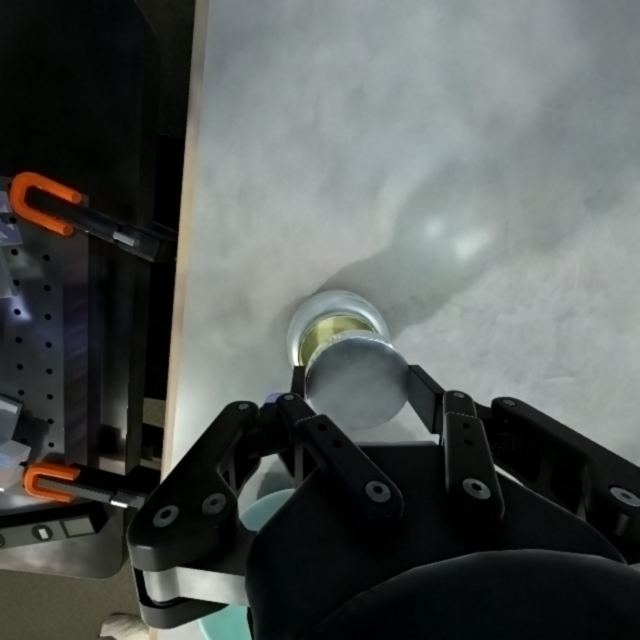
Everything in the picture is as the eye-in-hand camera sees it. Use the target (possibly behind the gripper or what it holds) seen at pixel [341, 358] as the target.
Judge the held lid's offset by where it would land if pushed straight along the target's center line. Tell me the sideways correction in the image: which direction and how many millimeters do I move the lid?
Left, 4.8 mm
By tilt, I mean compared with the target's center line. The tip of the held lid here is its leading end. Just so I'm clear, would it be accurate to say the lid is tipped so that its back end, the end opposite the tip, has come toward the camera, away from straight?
No
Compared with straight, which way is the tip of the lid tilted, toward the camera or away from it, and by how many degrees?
Toward the camera, 5°
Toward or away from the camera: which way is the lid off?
Away from the camera
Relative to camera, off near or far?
Far
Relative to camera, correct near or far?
Near
